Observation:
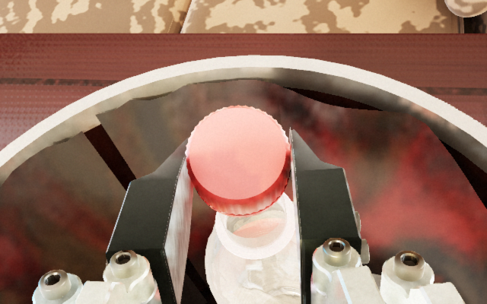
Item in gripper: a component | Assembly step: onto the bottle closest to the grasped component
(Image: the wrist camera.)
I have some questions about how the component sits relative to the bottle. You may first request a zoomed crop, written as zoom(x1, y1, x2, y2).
zoom(100, 50, 340, 290)
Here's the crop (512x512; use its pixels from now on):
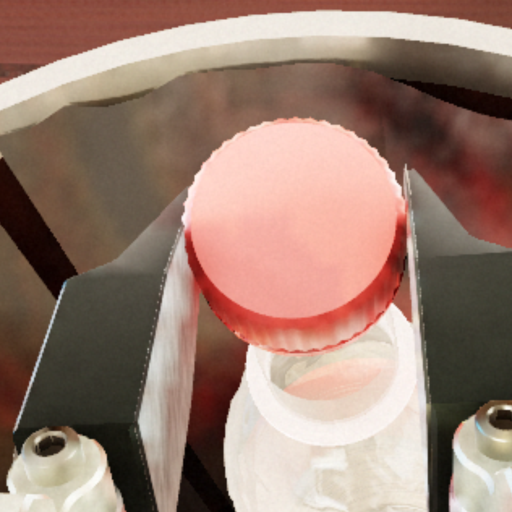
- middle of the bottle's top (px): [331, 359]
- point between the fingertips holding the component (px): [299, 190]
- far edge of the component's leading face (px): [274, 162]
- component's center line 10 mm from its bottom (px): [296, 234]
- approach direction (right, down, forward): [0.14, 0.53, 0.83]
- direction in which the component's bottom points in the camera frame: [0.06, 0.32, 0.95]
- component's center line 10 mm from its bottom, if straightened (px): [290, 218]
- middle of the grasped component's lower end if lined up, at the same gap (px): [294, 234]
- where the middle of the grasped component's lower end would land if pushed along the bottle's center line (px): [337, 377]
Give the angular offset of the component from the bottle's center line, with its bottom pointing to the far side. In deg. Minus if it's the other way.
15
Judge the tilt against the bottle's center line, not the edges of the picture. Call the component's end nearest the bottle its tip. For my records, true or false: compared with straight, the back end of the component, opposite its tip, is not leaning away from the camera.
True
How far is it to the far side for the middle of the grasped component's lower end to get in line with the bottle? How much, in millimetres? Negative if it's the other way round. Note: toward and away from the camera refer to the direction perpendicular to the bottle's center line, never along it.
4
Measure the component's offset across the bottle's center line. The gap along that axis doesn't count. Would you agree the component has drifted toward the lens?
Yes
